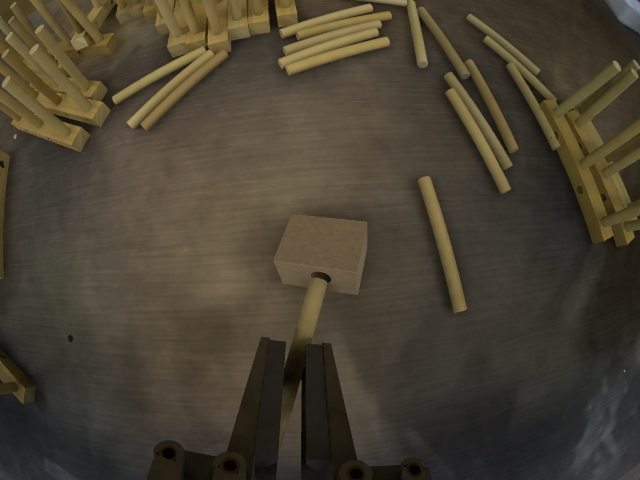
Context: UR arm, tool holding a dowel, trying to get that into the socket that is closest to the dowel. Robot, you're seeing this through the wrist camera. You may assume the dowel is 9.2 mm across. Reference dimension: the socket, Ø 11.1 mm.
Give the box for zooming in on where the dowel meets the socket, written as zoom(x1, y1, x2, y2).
zoom(260, 270, 360, 370)
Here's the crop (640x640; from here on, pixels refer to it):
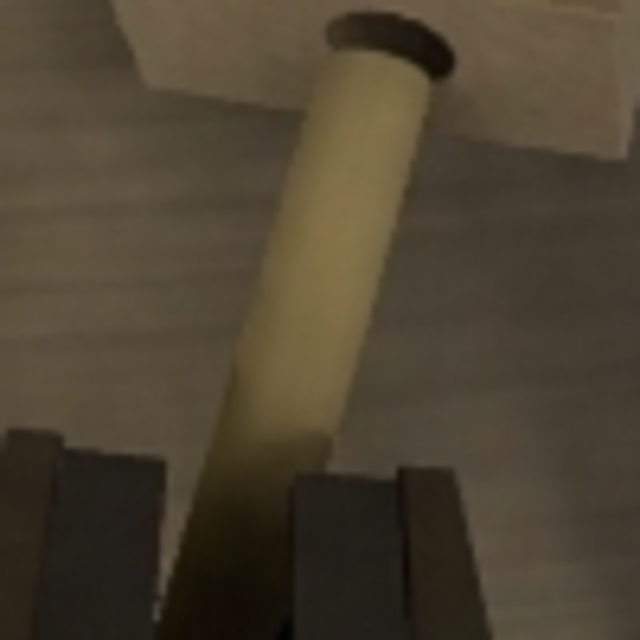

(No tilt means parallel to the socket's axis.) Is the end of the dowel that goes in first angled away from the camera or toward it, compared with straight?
toward

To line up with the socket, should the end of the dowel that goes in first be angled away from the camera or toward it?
away

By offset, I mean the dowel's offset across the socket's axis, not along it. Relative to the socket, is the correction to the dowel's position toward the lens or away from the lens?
Toward the lens

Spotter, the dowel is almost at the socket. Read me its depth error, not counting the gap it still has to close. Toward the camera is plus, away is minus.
-2.5 mm
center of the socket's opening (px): (390, 48)
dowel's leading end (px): (379, 69)
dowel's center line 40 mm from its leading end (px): (246, 531)
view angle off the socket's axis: 60.5°
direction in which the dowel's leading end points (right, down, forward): [0.25, -0.84, 0.47]
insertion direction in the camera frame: [0.24, -0.77, 0.59]

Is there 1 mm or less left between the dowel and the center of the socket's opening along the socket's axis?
yes
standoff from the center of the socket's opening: 0.8 mm
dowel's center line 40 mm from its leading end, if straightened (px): (249, 517)
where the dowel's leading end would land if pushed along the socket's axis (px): (381, 61)
